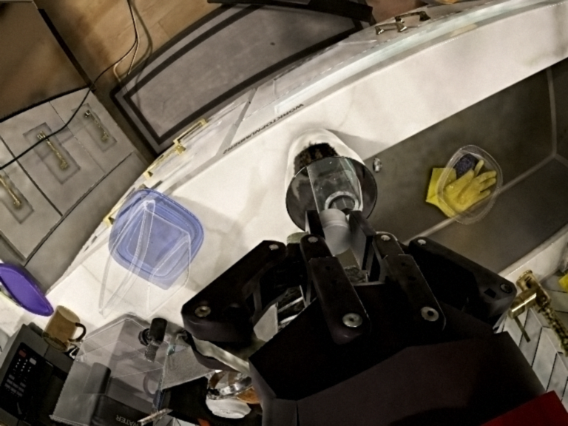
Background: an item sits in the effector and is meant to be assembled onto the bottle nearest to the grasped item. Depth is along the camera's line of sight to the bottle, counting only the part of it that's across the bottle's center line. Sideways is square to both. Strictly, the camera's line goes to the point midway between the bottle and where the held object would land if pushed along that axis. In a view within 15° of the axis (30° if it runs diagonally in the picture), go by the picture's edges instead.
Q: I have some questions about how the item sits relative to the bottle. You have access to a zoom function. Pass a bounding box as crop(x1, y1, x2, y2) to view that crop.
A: crop(270, 160, 380, 270)
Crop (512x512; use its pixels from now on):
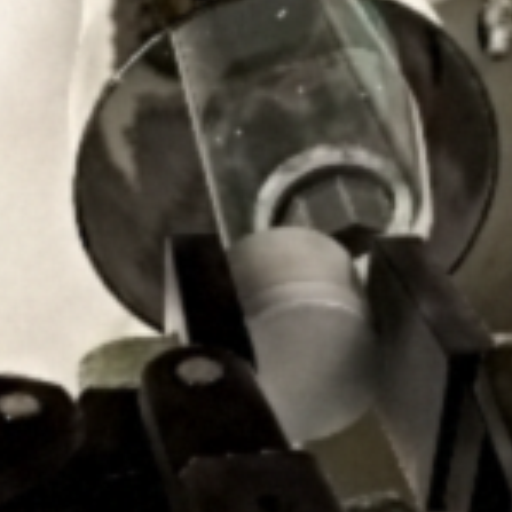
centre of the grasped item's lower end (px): (279,295)
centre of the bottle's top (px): (352,268)
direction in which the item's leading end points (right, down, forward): [-0.01, -0.53, 0.85]
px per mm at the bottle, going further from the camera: 5.6
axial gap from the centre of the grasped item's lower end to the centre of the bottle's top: 1.6 mm
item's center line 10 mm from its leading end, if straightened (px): (292,338)
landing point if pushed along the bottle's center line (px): (277,288)
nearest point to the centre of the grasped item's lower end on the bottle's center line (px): (355,275)
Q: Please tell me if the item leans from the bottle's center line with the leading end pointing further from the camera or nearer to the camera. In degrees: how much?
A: 1.6° further
